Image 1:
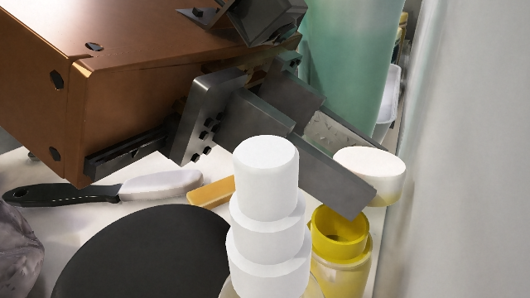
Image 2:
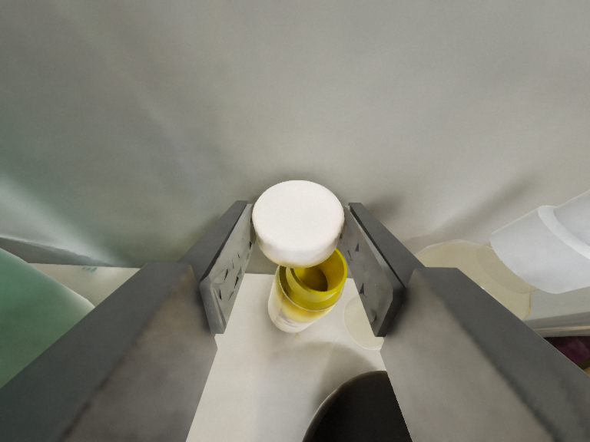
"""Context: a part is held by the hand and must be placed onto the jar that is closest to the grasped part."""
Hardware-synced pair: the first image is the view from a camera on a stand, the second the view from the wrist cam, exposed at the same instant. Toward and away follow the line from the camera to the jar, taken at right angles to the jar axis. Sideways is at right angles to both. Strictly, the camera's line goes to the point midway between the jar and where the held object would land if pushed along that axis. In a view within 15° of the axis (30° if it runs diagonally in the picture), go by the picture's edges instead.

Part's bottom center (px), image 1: (363,187)
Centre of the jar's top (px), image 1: (339,221)
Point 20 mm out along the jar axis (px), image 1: (345,188)
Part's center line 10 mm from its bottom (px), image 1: (368,168)
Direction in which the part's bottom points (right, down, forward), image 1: [-0.04, 0.91, 0.42]
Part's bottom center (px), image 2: (297,232)
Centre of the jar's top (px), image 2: (318,264)
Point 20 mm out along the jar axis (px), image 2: (334,240)
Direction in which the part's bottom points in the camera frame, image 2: [-0.01, 0.61, 0.79]
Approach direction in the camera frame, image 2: [-0.18, 0.61, 0.78]
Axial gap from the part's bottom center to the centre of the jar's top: 13.2 mm
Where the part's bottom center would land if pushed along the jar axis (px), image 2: (292,248)
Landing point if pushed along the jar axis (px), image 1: (359,208)

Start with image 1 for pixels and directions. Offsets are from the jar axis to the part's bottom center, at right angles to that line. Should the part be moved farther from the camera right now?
No

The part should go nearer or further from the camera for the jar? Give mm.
Nearer, 11.2 mm.

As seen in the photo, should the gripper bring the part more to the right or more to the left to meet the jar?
It should bring it more to the left.

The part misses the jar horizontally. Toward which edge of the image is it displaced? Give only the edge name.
right

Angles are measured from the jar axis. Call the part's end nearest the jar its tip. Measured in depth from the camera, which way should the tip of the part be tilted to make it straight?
Away from the camera

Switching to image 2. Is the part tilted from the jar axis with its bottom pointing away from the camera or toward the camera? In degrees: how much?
4 degrees away

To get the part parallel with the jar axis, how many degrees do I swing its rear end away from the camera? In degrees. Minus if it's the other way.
+4

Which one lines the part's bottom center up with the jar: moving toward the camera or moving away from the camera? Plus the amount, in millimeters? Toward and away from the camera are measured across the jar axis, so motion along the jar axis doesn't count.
0.9 mm toward
